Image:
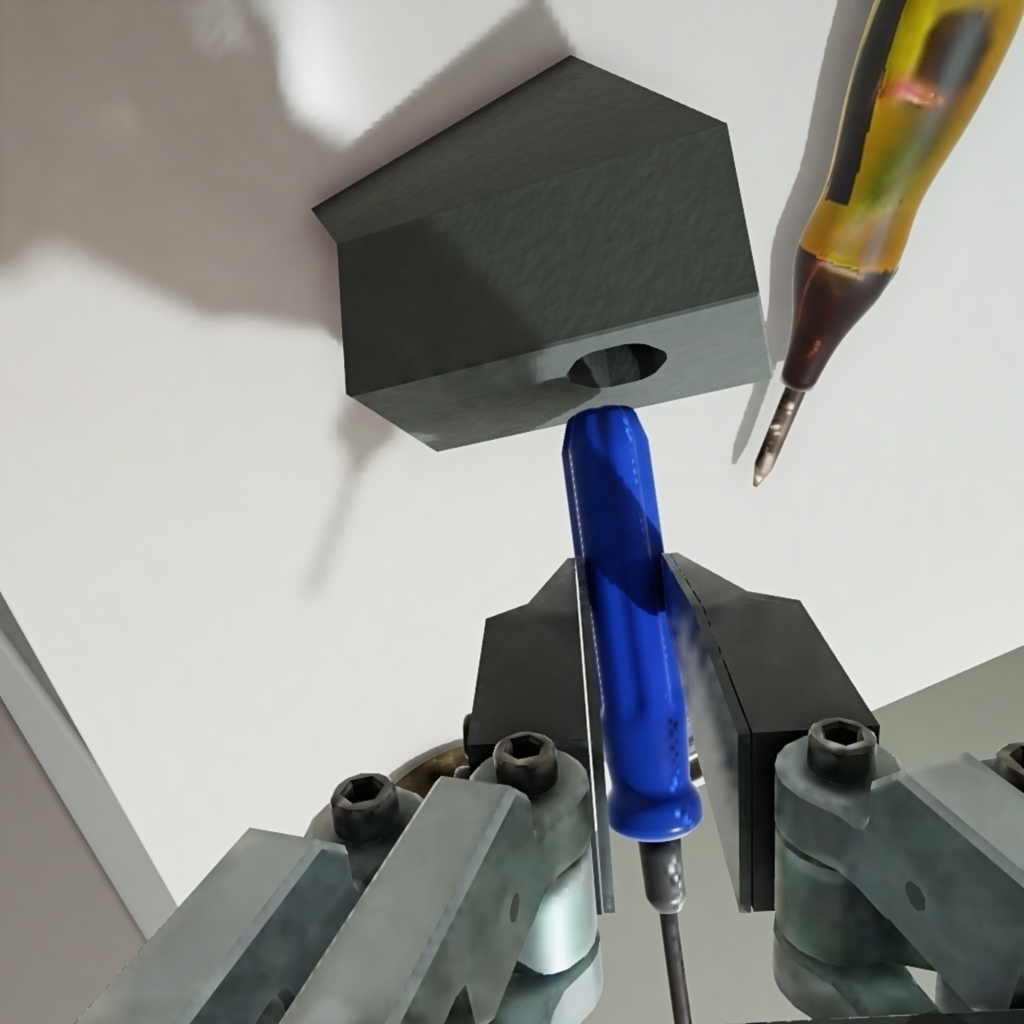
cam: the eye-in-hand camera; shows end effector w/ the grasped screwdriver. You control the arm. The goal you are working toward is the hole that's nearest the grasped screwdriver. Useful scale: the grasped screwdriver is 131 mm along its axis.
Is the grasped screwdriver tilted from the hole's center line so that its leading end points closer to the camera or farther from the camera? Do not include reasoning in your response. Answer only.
closer
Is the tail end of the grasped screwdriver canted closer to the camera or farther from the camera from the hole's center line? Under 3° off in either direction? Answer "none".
farther
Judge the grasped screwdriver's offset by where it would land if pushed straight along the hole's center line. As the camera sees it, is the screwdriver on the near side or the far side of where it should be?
the far side
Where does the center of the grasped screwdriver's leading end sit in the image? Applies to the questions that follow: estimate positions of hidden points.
(600, 409)
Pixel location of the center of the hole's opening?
(616, 366)
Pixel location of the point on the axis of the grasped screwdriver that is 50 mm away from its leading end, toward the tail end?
(642, 721)
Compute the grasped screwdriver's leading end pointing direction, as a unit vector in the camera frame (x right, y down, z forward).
[-0.13, -0.99, 0.06]
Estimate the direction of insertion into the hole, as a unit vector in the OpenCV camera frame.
[-0.10, -0.96, 0.25]
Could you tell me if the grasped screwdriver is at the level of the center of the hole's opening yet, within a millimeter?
no
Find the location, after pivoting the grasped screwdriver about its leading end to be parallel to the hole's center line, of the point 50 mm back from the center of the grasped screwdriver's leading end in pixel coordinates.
(643, 727)
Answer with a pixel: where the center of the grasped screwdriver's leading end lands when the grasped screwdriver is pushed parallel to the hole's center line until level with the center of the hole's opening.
(595, 376)
